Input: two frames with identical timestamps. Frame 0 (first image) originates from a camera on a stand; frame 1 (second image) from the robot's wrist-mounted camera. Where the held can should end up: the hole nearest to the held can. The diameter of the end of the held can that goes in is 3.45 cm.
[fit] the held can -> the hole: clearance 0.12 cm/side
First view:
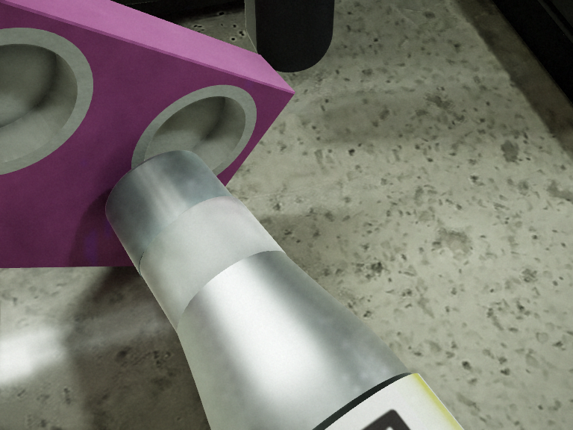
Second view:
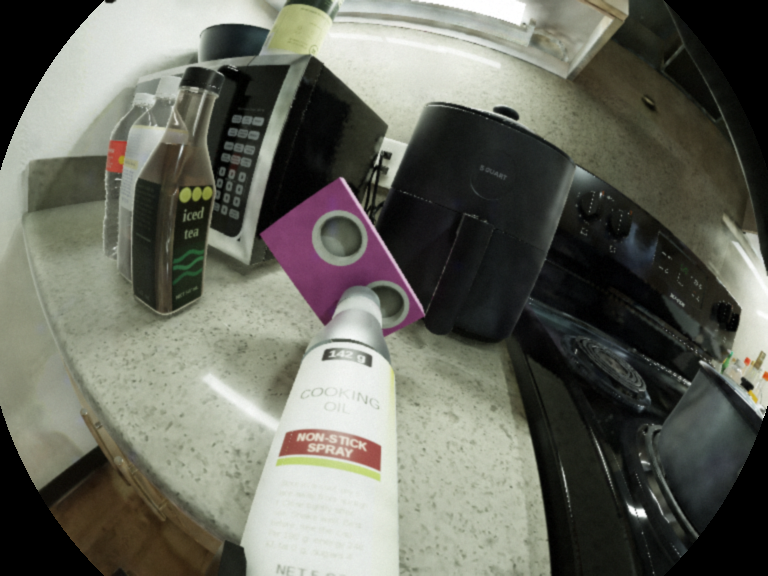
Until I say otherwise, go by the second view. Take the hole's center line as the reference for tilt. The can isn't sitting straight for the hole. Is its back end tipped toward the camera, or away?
Away
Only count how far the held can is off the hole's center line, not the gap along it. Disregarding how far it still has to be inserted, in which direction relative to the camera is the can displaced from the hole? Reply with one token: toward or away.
toward
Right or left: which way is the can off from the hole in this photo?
It's off to the left.
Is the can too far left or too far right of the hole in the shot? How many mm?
Left, 19.4 mm
